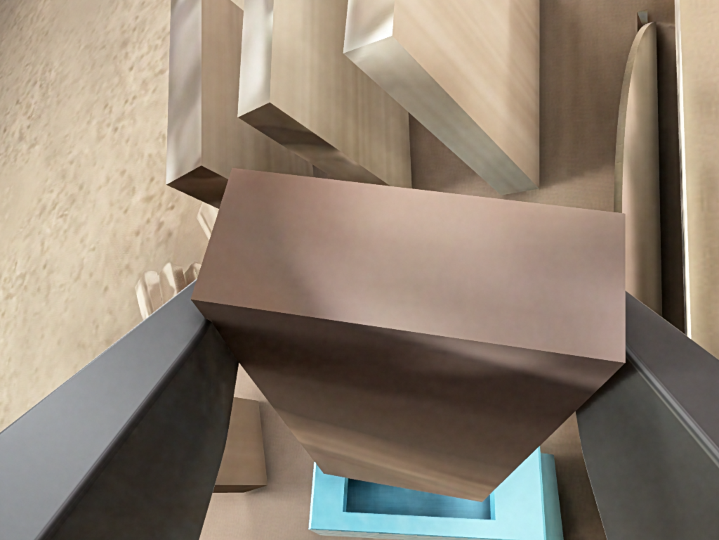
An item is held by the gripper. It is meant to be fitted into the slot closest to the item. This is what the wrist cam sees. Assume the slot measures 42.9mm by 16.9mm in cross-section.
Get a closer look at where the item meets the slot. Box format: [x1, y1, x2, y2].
[200, 110, 630, 540]
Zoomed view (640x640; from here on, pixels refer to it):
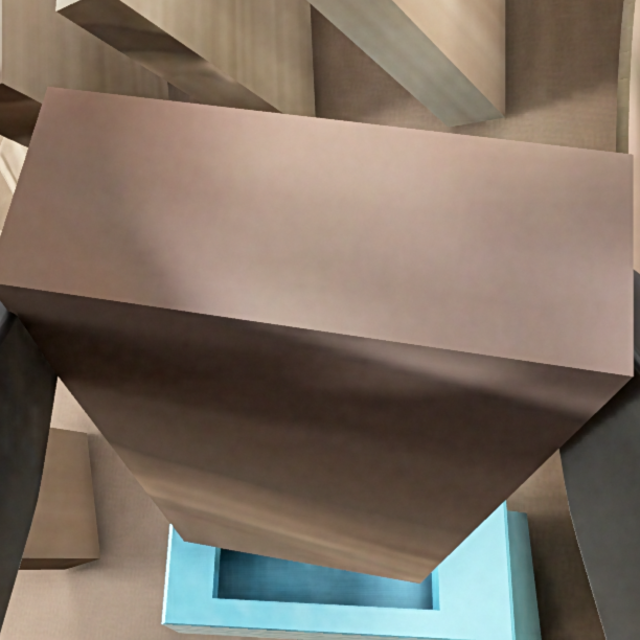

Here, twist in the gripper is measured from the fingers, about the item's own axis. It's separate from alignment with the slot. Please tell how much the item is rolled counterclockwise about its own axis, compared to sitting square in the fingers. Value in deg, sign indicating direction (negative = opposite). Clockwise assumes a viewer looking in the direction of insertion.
-8.3

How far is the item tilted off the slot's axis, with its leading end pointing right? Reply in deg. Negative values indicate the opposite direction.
-0.3

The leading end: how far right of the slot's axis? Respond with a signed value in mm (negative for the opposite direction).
-3.5

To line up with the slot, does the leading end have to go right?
yes

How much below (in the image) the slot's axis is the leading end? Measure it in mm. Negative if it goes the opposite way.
-5.1

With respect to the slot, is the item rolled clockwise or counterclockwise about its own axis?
clockwise

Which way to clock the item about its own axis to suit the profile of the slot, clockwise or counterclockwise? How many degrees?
7.0° counterclockwise

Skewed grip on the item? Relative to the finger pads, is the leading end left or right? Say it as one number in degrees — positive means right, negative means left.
1.9
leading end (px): (306, 516)
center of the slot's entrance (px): (325, 557)
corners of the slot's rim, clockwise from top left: (217, 507), (436, 517), (439, 610), (212, 598)
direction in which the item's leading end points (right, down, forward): [0.06, 0.44, 0.90]
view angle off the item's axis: 9.5°
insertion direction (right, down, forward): [0.07, 0.44, 0.90]

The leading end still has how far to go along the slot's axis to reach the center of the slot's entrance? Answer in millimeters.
Hard to tell from nearly end-on: about 10 to 30 mm. A side view would help.
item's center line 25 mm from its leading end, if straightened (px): (306, 488)
